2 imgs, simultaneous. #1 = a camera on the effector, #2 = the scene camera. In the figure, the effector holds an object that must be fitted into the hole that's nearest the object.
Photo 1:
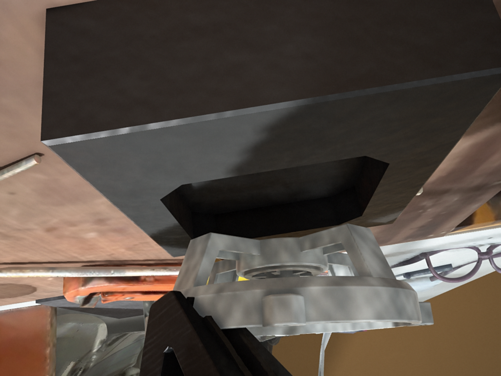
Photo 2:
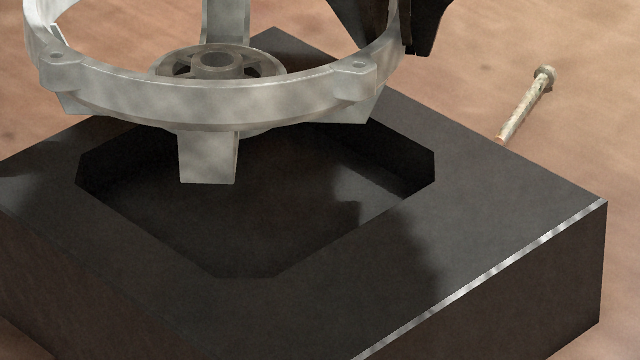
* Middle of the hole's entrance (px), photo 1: [276, 209]
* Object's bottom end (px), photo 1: [280, 248]
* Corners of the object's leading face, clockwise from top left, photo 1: [183, 233], [376, 221], [351, 258], [214, 266]
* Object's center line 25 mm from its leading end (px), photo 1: [285, 319]
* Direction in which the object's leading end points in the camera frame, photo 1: [-0.04, -0.94, 0.34]
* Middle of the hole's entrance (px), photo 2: [255, 167]
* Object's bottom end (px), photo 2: [217, 107]
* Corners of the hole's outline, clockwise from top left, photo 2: [52, 169], [266, 60], [460, 166], [242, 295]
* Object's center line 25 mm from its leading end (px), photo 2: [217, 11]
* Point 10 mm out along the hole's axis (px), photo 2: [253, 132]
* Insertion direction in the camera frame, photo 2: [0.03, 0.82, 0.57]
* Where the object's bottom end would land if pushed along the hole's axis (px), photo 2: [219, 145]
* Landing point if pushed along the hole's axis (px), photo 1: [275, 220]
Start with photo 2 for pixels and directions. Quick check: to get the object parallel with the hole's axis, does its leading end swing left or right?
Right
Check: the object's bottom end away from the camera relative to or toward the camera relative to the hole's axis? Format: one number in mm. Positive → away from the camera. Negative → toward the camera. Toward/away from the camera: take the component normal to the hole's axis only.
10.4
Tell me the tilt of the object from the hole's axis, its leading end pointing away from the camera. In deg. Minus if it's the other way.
-4
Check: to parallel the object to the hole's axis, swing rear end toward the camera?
Yes
